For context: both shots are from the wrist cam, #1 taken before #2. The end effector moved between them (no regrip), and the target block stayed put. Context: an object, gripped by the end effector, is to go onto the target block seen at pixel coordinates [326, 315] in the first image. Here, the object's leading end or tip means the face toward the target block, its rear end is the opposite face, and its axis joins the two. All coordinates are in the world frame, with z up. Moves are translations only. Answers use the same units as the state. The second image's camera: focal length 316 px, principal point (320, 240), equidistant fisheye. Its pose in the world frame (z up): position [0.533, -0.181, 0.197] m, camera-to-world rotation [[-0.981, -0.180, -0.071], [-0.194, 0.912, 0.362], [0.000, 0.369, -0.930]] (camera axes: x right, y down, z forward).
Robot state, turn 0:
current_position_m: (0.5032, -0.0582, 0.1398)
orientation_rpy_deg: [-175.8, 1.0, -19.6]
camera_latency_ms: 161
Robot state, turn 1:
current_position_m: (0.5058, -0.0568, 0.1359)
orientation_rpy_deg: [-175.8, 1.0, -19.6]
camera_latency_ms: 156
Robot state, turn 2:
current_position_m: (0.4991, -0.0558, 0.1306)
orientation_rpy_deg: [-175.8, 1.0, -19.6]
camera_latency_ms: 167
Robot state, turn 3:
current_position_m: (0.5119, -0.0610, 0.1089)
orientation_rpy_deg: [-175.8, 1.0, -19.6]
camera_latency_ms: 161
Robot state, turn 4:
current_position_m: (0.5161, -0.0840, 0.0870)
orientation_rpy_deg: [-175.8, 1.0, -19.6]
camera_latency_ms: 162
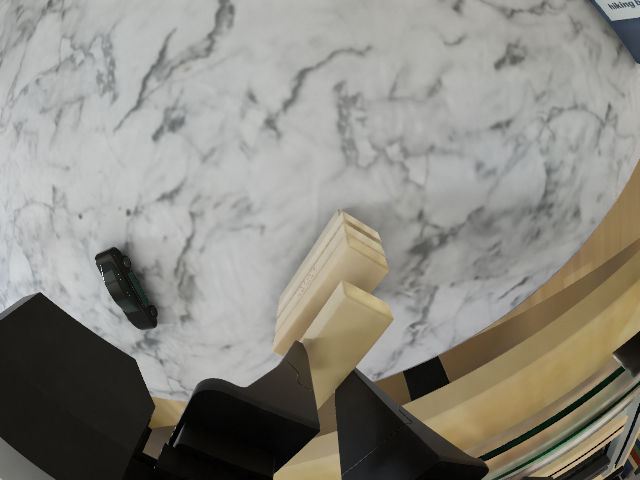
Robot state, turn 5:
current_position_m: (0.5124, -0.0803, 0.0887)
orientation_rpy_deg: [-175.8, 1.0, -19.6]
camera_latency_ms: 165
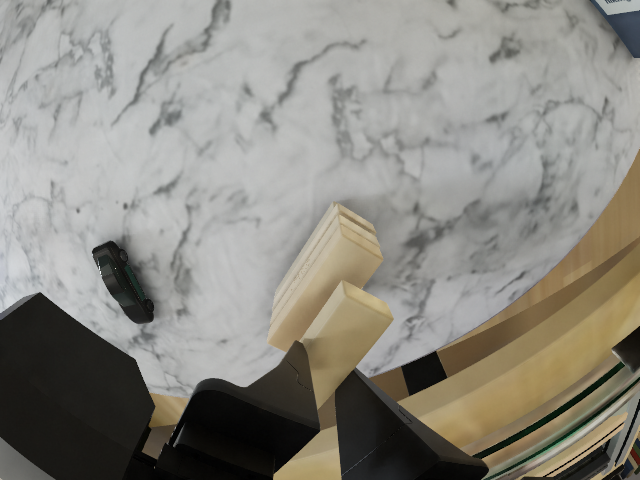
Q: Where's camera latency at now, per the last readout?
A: 165 ms
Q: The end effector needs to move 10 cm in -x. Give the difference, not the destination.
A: (-0.1000, 0.0000, 0.0000)
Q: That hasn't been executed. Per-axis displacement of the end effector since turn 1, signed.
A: (0.0066, -0.0235, -0.0472)
